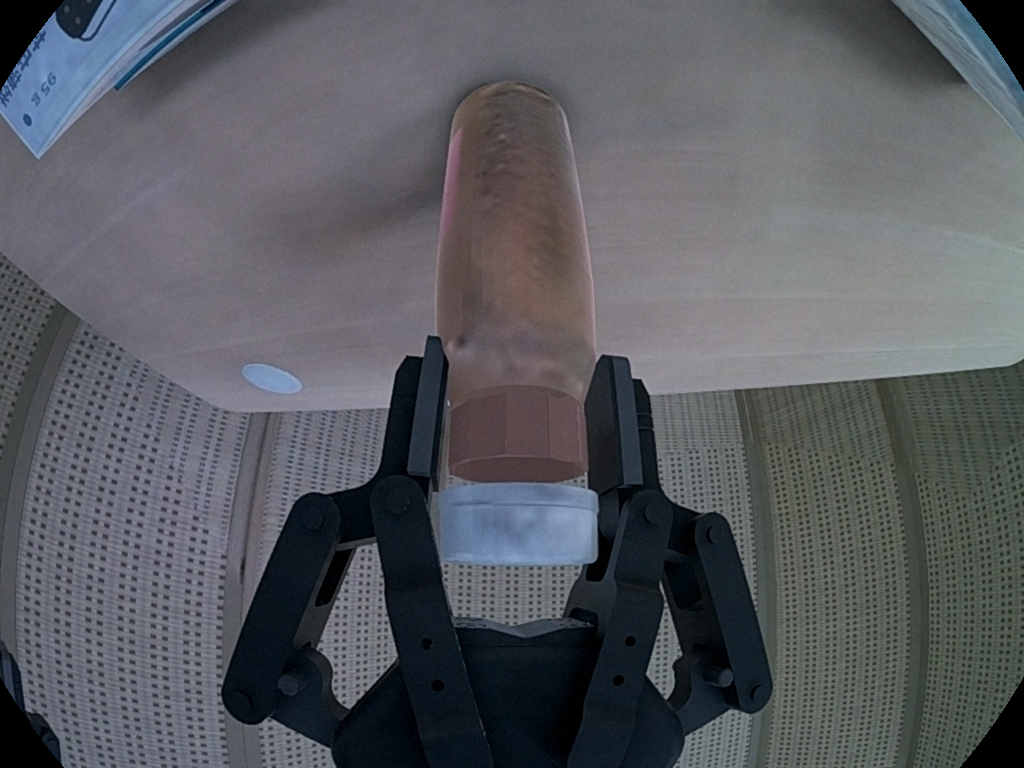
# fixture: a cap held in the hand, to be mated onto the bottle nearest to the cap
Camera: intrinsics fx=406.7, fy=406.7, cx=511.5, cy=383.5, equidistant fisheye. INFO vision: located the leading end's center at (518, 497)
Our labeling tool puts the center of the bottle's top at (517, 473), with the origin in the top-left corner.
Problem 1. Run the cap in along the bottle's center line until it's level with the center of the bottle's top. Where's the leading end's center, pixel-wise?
(518, 478)
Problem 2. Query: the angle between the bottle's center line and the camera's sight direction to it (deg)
77 deg
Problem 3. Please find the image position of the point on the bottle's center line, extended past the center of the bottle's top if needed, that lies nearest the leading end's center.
(517, 494)
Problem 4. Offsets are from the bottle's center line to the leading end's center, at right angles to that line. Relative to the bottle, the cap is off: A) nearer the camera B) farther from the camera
B
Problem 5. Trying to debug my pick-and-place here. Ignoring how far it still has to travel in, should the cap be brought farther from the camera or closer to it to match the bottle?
Closer
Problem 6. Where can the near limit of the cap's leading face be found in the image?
(518, 482)
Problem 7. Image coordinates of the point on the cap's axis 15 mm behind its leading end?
(517, 555)
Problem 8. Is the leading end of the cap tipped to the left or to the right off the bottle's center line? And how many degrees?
0 deg
